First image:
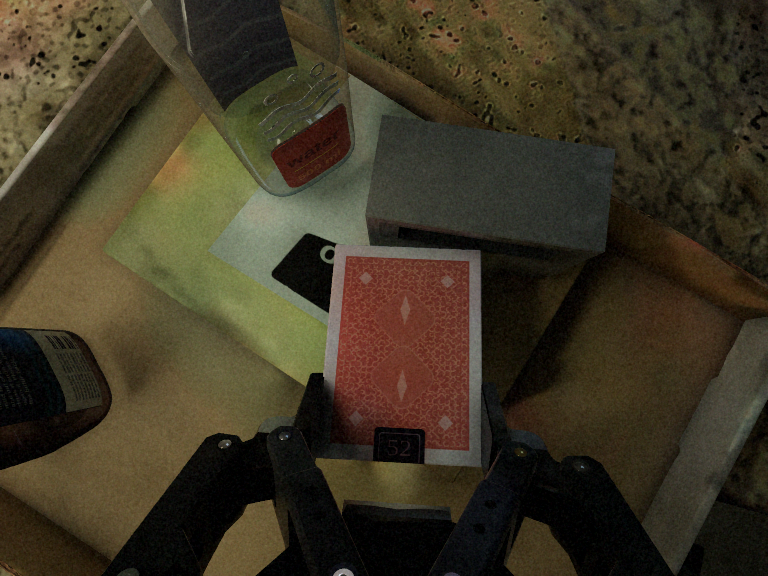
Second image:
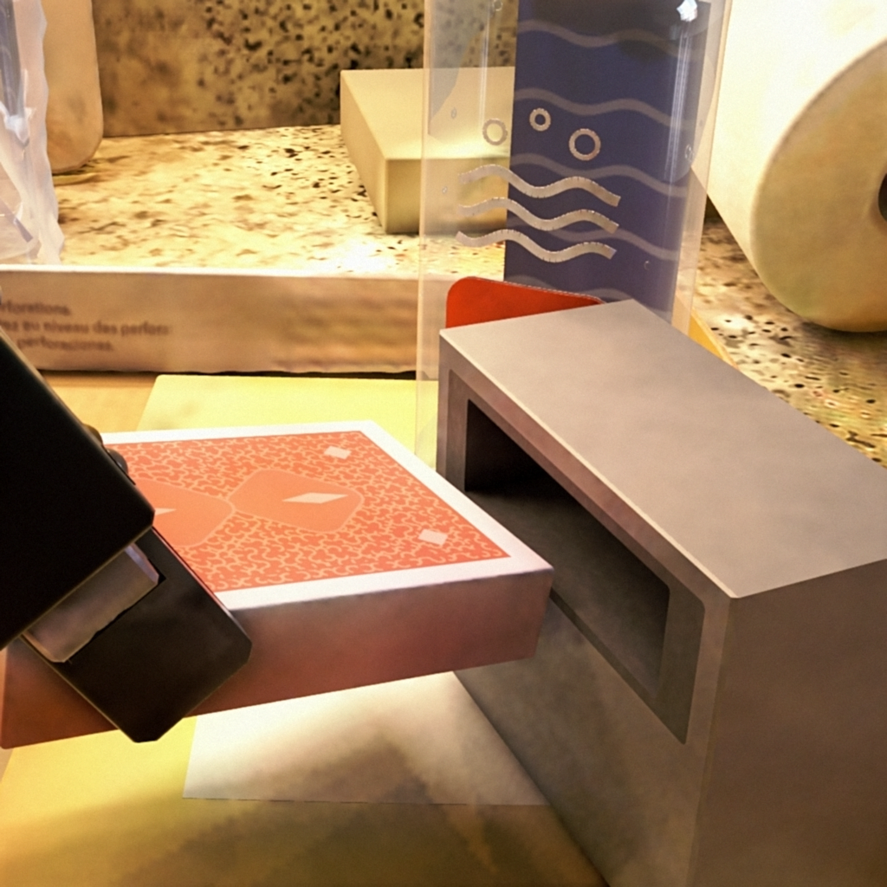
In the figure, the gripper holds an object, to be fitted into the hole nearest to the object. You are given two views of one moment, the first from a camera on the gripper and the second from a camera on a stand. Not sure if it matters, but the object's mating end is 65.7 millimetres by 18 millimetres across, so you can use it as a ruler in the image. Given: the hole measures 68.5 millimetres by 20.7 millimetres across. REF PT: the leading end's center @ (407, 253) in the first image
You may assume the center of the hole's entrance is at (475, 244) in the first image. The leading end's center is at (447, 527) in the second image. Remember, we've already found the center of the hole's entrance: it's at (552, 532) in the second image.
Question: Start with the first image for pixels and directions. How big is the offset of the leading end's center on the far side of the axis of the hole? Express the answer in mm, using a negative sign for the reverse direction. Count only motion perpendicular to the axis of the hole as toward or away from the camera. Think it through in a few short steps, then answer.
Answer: The first image: leading end at (407, 253), hole at (475, 244)
The second image: leading end at (447, 527), hole at (552, 532)
Let g be the gap along the axis, d the offset away from the first image's camera, and s the offset to the right in the first image
s ≈ -29.7 mm
In the first image it looks 8.0 mm out along the axis: 0.97 g + 0.24 d + 0.02 s = 8.0
In the second image it looks -5.4 mm across the axis (down is positive): 0.85 d + 0.52 s = -5.4
Solving: g = 5.9 mm, d = 11.8 mm
Answer: 11.8
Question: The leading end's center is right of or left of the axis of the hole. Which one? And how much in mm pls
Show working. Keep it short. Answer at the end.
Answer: Leading end at (407, 253), hole at (475, 244)
Gap along the axis ≈ 5.9 mm
Pushed straight in, it lands at (409, 241)
Its miss has a component of 65.8 px left
Scale that way ≈ 2.22 px/mm
Offset = 65.8 / 2.22 = 29.6 mm
Answer: 29.6 mm left
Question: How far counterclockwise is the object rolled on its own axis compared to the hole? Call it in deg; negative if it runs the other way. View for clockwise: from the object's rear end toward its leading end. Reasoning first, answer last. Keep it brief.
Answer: Across its leading end, its midline runs from (337, 250) to (477, 256)
Matched to the hole, that would run from (337, 249) to (477, 257)
So it's rolled about 2° counterclockwise
Answer: 2
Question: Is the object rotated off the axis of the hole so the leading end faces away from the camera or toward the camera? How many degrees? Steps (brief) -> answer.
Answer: If it were straight, the object would be seen about 78° from end-on
It's seen about 68° from end-on
Its rear end leans 78 - 68 = 10° toward the camera, so its leading end points away from the camera
Answer: 10° away
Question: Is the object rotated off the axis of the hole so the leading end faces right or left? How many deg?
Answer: 7° left
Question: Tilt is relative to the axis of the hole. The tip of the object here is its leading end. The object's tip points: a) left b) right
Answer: a
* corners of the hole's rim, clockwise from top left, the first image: (398, 226), (562, 251), (545, 260), (397, 237)
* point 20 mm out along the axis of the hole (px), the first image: (469, 289)
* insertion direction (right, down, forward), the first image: [0.16, -0.98, 0.12]
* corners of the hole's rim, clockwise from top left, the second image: (467, 395), (670, 588), (656, 700), (463, 491)
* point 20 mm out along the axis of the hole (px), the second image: (445, 557)
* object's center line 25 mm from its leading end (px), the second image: (331, 540)
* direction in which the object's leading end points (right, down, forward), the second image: [0.84, -0.06, 0.54]
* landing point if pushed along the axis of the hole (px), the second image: (475, 521)
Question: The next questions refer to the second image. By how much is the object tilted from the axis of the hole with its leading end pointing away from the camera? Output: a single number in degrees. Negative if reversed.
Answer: 11
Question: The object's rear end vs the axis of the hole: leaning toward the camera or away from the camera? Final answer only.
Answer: toward
